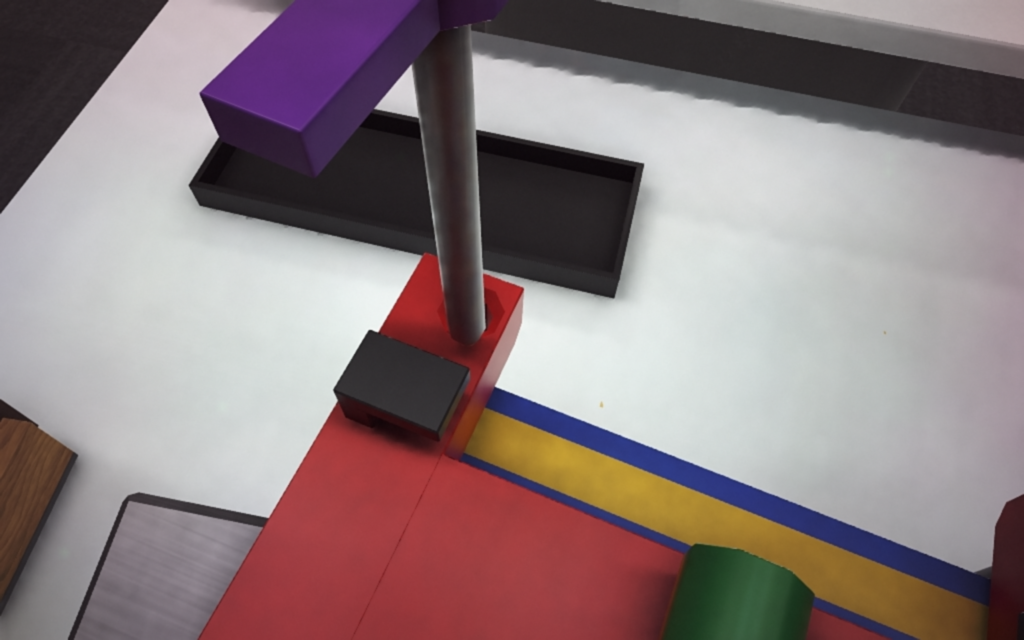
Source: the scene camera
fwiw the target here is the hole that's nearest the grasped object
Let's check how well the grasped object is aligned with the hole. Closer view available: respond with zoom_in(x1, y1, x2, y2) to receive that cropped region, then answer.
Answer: zoom_in(330, 230, 590, 490)
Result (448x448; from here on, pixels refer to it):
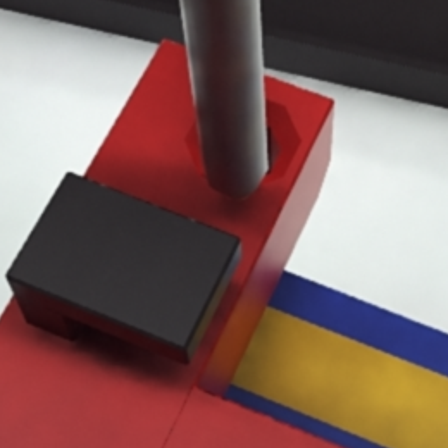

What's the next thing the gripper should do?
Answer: Shift the grasped object 0.9 mm right and 6.9 mm farther from the camera. Then guide it straight in.
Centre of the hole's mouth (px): (242, 140)
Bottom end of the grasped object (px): (237, 192)
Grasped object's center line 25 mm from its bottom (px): (223, 46)
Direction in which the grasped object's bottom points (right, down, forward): [-0.01, 0.52, 0.85]
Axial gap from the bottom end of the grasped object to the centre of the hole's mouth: 1.3 mm
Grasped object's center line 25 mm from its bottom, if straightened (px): (227, 51)
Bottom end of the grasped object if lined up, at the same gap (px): (242, 133)
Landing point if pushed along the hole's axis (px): (237, 198)
